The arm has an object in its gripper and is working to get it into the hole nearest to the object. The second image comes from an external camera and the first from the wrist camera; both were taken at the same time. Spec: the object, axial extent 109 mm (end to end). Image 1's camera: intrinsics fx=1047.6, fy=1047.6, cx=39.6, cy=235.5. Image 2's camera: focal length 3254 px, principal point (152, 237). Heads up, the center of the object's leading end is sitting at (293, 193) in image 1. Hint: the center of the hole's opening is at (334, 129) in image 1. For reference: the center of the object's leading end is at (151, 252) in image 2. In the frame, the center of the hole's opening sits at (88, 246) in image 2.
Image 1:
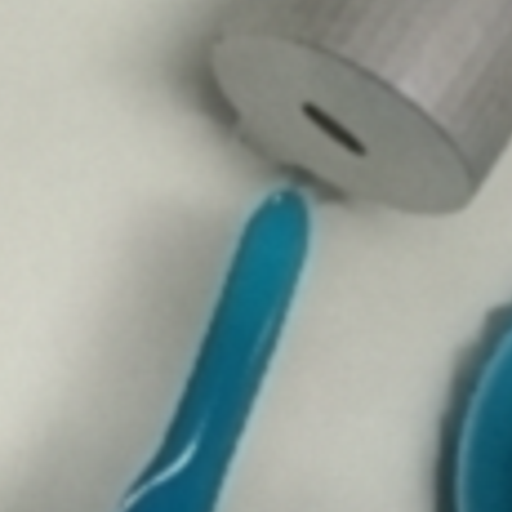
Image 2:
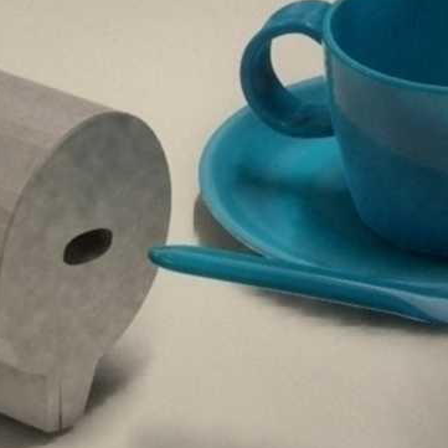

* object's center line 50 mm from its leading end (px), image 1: (190, 469)
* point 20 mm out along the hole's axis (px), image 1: (272, 219)
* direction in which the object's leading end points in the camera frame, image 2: [-0.90, -0.16, 0.39]
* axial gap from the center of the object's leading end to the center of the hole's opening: 15.2 mm
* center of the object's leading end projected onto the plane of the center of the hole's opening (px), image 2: (87, 229)
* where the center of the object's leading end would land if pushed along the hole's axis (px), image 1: (340, 124)

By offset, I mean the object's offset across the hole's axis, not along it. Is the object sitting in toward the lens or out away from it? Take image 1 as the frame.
in

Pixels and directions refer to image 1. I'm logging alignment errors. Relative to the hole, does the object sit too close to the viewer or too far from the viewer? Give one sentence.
It sits too close to the viewer.

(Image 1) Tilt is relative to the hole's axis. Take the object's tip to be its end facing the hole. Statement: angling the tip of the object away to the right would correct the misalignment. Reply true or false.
true

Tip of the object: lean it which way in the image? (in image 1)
Right

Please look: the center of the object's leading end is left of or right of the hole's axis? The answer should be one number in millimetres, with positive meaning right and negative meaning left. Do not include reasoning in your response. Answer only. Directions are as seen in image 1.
0.4
